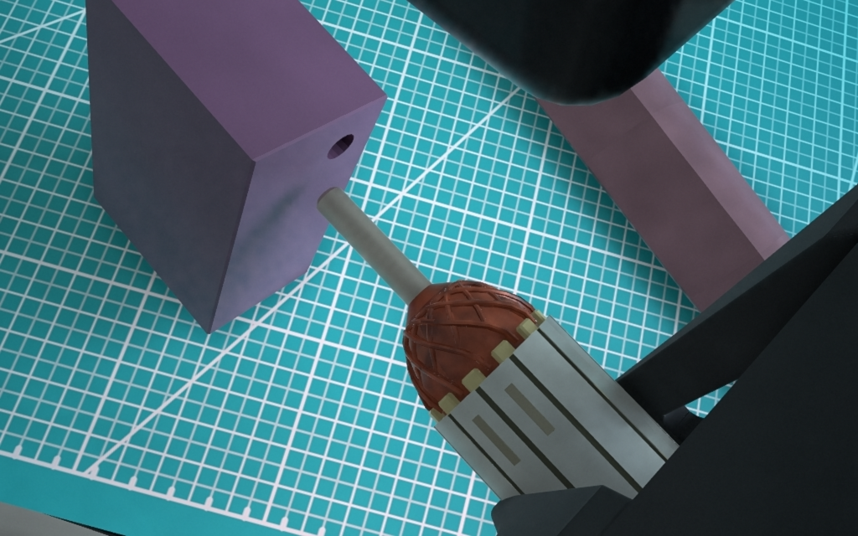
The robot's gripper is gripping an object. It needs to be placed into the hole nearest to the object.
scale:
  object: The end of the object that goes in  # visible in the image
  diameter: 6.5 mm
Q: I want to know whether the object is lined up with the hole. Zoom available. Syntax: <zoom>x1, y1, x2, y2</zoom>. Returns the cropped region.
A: <zoom>230, 70, 440, 280</zoom>
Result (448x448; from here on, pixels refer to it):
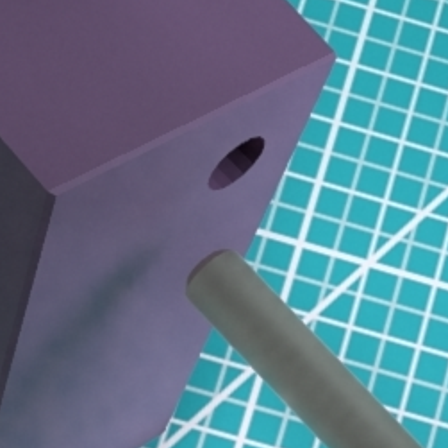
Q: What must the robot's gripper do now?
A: Shift the object 9 mm to the right. Then slide it straight in.
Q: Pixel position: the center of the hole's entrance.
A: (236, 163)
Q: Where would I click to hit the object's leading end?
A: (205, 268)
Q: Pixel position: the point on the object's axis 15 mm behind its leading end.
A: (309, 378)
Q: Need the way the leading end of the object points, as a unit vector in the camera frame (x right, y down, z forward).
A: [-0.68, -0.71, 0.15]
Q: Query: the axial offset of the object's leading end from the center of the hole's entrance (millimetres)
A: 6
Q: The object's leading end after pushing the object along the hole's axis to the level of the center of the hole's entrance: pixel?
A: (167, 225)
